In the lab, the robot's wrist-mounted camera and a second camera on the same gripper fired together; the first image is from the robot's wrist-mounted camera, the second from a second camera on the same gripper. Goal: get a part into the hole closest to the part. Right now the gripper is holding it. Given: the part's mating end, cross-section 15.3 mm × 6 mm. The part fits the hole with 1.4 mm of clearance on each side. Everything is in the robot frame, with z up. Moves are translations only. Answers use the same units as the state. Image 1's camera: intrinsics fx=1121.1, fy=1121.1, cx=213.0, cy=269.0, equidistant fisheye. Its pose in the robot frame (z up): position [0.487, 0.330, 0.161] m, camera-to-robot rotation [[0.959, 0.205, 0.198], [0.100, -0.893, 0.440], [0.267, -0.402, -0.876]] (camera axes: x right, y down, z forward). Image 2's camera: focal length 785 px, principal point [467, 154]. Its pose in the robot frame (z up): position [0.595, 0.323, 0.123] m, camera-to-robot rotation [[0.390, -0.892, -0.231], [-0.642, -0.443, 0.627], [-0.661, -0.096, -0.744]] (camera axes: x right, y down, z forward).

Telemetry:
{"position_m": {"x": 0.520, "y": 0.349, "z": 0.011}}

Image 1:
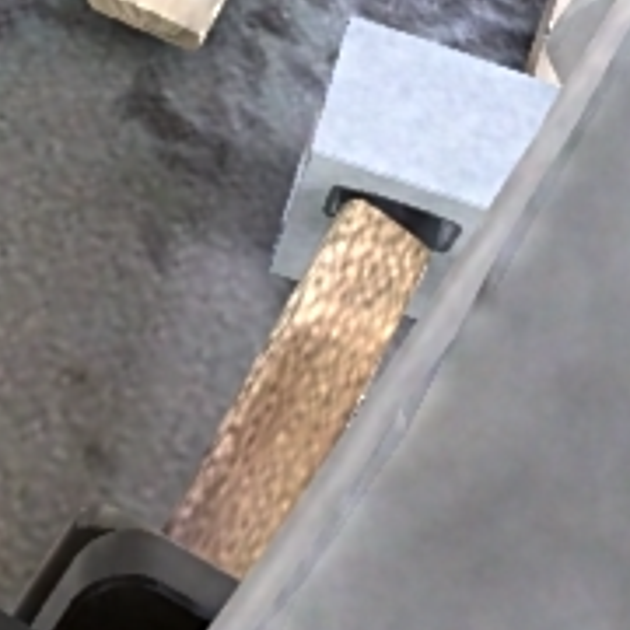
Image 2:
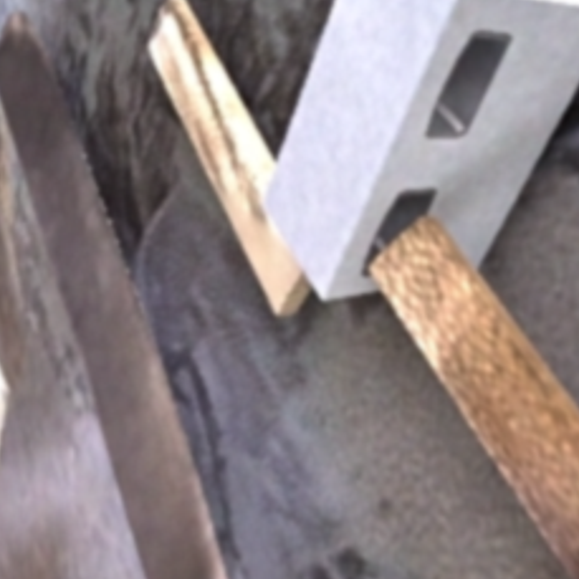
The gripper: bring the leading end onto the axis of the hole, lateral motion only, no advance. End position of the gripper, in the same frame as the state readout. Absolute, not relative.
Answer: {"x": 0.520, "y": 0.349, "z": 0.011}
